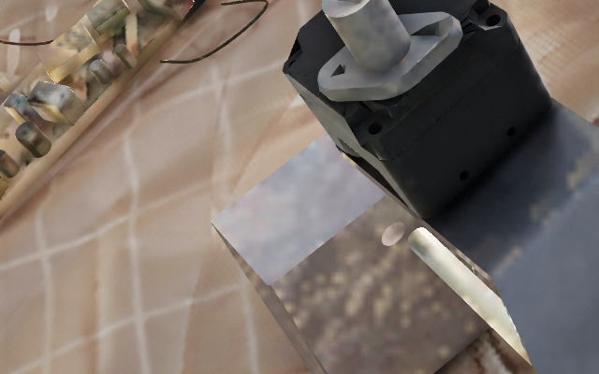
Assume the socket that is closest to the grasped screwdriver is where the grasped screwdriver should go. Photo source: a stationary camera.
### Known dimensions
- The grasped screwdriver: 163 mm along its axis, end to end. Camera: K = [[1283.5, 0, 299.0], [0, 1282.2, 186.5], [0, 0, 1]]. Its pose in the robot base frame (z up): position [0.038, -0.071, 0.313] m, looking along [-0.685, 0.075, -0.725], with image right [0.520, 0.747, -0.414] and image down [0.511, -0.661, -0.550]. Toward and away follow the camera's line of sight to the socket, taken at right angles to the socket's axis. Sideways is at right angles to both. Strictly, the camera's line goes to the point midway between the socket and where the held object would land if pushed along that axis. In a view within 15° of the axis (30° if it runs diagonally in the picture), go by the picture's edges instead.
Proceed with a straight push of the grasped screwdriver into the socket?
Not yet. Shift the grasped screwdriver 3.3 mm toward the bottom of the picture and 4.1 mm toward the viewer. Then push it straight in.
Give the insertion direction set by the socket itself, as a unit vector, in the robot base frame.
[-1.00, 0.00, 0.00]
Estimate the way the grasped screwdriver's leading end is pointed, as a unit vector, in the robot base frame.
[-1.00, -0.02, -0.03]
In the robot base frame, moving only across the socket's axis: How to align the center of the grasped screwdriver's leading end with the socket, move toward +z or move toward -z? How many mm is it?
3.5 mm +z
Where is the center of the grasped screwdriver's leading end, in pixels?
[417, 237]
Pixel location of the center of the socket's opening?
[393, 233]
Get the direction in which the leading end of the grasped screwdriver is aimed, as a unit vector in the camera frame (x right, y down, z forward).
[-0.52, -0.48, 0.71]
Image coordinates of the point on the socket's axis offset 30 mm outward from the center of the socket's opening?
[466, 301]
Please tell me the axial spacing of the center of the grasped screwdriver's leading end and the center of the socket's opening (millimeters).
3.2
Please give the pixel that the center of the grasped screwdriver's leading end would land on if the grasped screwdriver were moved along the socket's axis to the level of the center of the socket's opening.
[409, 231]
